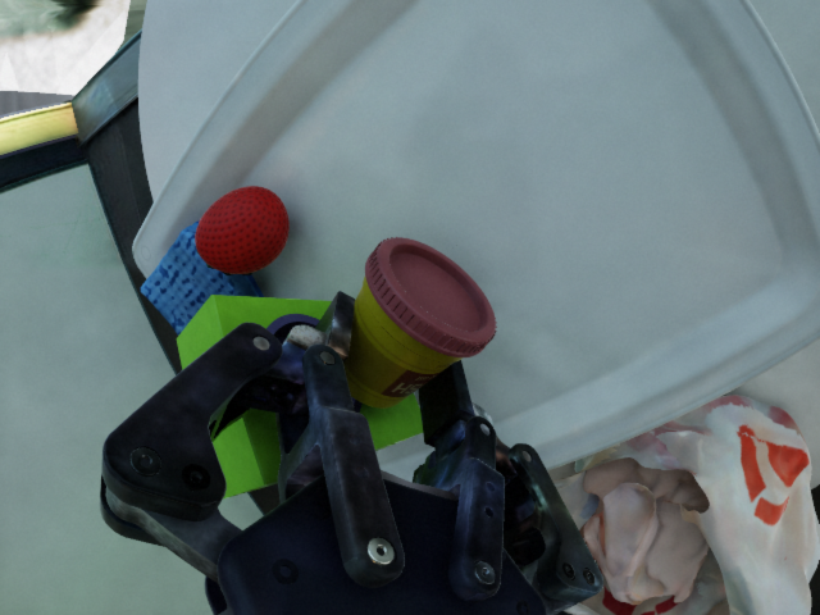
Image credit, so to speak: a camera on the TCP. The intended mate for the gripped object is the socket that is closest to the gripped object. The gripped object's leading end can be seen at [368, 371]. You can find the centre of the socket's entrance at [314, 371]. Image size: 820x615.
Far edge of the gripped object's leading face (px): [391, 355]
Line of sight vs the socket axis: 44°
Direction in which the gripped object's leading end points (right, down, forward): [-0.55, 0.67, 0.51]
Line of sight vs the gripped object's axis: 49°
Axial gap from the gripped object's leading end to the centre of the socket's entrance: 6.2 mm
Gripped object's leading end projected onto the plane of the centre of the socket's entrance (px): [358, 376]
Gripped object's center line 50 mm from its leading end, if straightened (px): [464, 315]
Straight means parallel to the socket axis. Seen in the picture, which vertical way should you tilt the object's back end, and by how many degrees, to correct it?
Down, 15°
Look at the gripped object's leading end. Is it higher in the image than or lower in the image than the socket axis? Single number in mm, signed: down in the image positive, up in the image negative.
11.1
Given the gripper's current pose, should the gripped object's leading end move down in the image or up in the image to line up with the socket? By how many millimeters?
Up, 11.1 mm
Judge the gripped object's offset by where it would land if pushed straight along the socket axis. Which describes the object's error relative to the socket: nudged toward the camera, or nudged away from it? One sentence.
It's nudged away from the camera.
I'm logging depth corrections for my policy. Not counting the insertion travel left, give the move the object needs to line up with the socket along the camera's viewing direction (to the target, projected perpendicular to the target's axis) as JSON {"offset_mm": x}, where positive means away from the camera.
{"offset_mm": -20.2}
